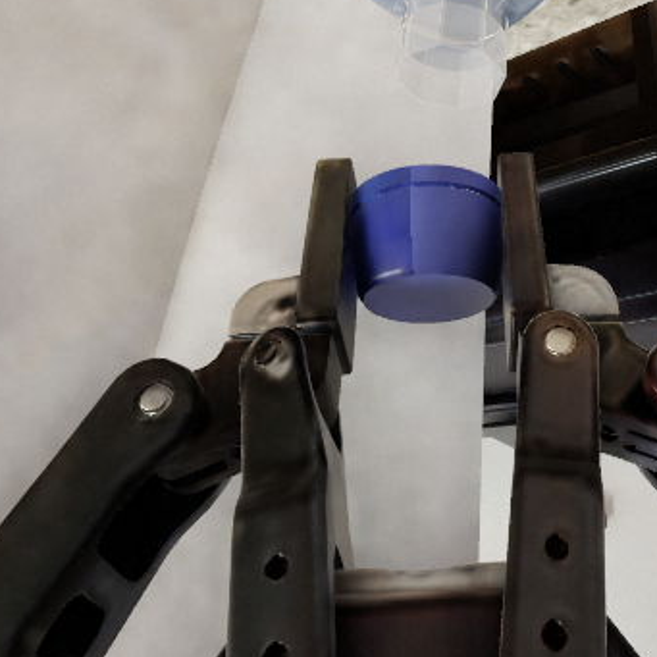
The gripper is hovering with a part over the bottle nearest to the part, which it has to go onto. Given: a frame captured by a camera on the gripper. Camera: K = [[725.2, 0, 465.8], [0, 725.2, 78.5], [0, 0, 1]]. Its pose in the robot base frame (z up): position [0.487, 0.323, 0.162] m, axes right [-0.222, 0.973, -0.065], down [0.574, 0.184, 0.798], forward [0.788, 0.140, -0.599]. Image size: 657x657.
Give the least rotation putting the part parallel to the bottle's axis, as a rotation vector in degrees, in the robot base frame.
[6, 2, 0]
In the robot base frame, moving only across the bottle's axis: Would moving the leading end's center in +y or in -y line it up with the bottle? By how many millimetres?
+y, 1.3 mm
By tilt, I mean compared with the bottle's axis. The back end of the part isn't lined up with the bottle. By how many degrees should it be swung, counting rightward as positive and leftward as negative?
-6°
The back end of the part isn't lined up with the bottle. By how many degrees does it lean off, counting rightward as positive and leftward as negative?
+6°
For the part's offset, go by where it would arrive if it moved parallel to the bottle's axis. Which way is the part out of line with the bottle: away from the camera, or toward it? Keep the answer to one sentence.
It is out of line away from the camera.
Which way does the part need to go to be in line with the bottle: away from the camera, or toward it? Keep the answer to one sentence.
It needs to go toward the camera.
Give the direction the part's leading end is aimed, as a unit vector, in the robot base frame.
[0.04, -0.11, -0.99]
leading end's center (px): (427, 199)
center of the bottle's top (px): (448, 78)
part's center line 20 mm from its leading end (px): (429, 292)
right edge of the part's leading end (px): (502, 199)
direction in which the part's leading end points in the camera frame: [-0.05, -0.79, 0.61]
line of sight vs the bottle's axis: 53°
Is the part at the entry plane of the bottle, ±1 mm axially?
no
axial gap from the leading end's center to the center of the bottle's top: 28.9 mm
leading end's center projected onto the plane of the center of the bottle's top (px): (439, 88)
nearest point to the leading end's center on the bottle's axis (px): (437, 191)
